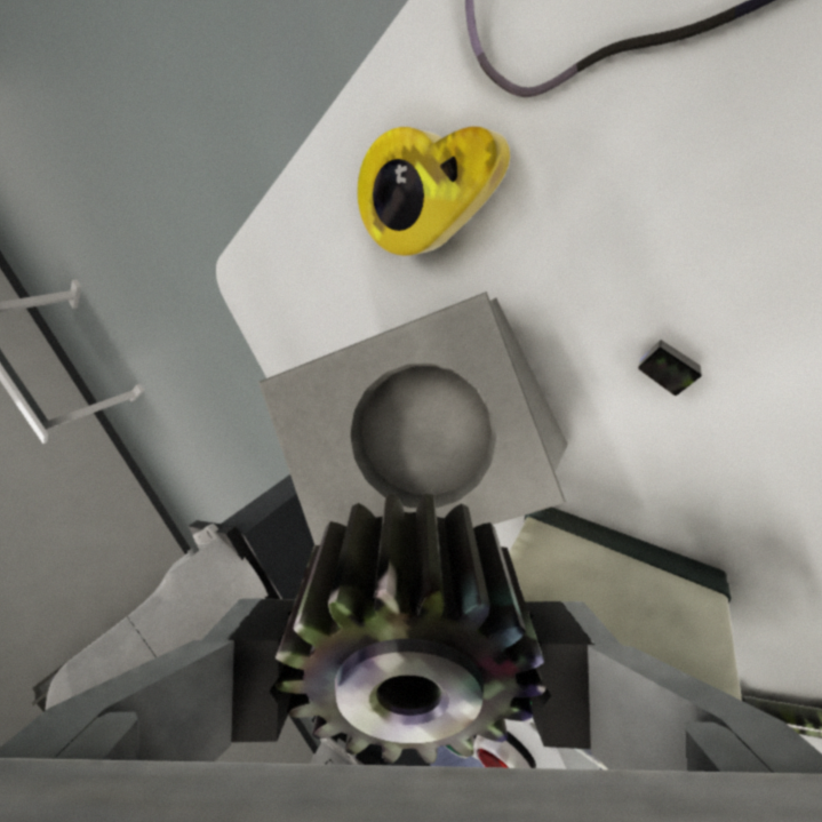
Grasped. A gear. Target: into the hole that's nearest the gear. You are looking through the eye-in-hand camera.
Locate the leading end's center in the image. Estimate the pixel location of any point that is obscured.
(410, 574)
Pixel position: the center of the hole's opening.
(421, 436)
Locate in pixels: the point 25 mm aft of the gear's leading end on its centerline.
(409, 689)
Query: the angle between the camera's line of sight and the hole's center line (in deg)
10°
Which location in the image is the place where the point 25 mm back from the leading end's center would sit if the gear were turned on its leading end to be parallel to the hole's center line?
(392, 648)
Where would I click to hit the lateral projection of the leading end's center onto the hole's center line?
(406, 458)
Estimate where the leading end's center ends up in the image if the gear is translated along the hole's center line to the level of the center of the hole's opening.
(423, 517)
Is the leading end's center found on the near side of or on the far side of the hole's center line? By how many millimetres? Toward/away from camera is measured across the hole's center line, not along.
Far side, 27.3 mm
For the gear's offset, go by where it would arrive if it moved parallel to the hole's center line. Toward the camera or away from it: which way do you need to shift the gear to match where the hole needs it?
Toward
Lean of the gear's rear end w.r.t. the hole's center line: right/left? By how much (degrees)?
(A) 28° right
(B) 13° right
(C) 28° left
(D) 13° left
B
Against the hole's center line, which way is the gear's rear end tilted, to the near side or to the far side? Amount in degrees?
Far side, 17°
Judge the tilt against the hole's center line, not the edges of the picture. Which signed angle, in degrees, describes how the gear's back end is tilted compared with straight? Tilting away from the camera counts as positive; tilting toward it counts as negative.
+17°
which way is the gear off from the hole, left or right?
right
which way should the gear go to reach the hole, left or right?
left
